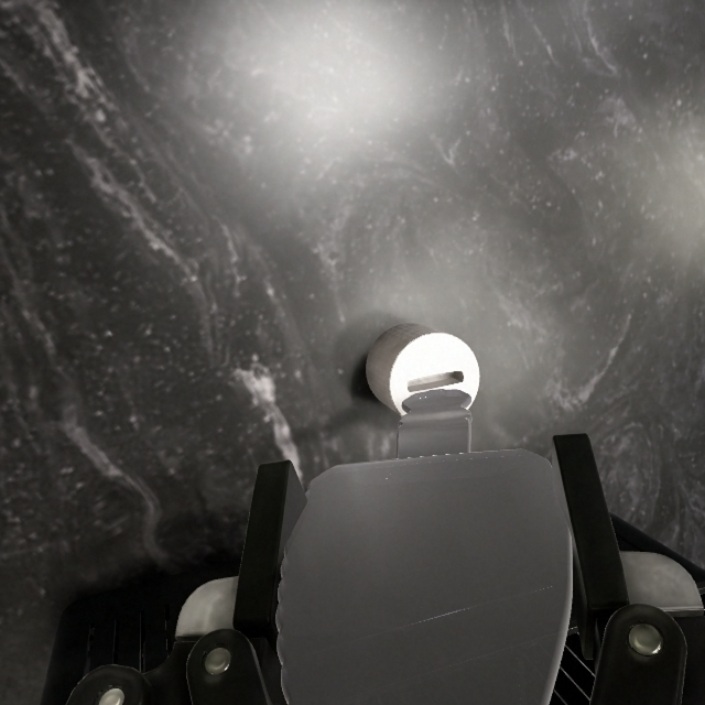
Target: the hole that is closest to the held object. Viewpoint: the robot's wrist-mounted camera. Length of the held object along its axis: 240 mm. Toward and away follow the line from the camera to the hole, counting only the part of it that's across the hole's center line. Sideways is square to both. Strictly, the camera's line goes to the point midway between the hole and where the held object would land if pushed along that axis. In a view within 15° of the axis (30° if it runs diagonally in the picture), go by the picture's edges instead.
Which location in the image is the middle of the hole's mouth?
[435, 381]
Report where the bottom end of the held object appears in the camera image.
[436, 392]
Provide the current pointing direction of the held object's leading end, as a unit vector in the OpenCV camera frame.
[0.13, -0.12, 0.98]
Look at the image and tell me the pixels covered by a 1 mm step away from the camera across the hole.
2.1
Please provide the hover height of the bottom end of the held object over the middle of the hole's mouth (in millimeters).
2.1 mm
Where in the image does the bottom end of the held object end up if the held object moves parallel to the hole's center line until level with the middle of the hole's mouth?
[434, 391]
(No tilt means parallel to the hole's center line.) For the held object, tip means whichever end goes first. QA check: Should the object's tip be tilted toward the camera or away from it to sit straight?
The tip should be tilted 22° toward the camera.
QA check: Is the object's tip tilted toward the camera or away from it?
The tip is tilted 22° away from the camera.
